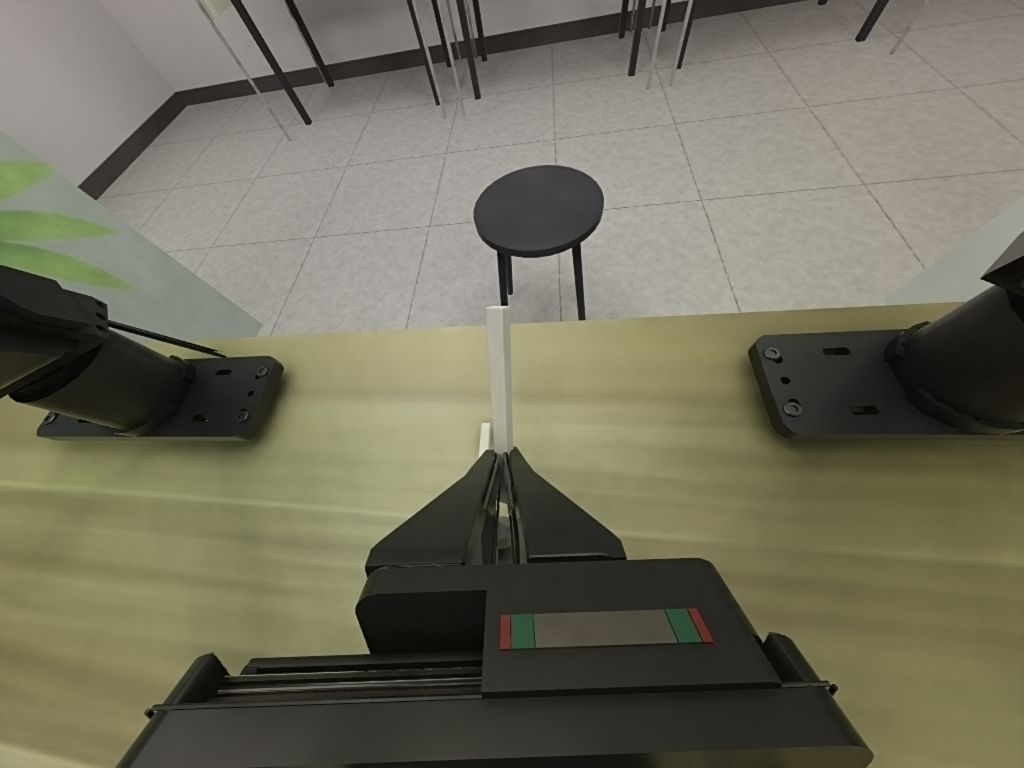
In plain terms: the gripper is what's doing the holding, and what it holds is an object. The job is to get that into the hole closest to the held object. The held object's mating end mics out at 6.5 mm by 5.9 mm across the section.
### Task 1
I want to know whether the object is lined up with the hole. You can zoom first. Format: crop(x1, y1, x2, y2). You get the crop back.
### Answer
crop(450, 460, 550, 560)
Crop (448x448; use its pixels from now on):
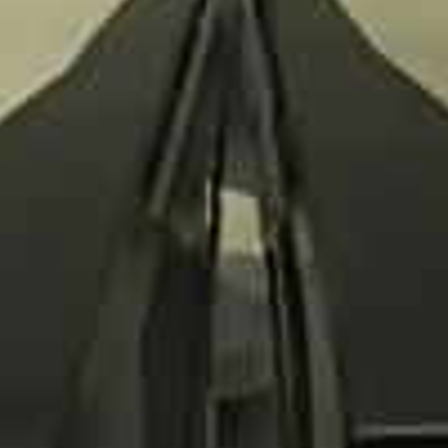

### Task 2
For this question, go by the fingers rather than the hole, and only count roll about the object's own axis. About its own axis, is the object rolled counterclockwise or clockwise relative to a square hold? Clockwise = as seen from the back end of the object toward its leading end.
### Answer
Clockwise

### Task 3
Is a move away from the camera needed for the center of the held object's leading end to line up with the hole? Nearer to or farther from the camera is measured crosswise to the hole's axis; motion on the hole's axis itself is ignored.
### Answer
No

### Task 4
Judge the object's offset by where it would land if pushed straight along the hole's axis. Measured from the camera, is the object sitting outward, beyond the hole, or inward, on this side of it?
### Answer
Outward

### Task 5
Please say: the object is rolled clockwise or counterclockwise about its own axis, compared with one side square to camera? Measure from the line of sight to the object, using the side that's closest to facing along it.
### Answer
Clockwise

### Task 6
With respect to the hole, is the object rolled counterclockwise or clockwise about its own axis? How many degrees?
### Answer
Unclear from this view: somewhere between 10.0° counterclockwise and 38.0° counterclockwise. I'd look again from closer, or from another side.

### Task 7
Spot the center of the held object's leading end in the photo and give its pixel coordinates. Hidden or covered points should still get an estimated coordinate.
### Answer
(251, 177)

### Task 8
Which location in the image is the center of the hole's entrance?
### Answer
(210, 319)

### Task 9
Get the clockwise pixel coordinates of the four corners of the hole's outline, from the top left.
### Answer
(126, 319), (214, 274), (295, 318), (205, 370)

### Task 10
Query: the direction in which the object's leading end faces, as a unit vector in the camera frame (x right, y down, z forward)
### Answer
[0.03, 0.94, 0.33]

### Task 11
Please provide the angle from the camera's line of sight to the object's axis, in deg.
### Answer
50.8°
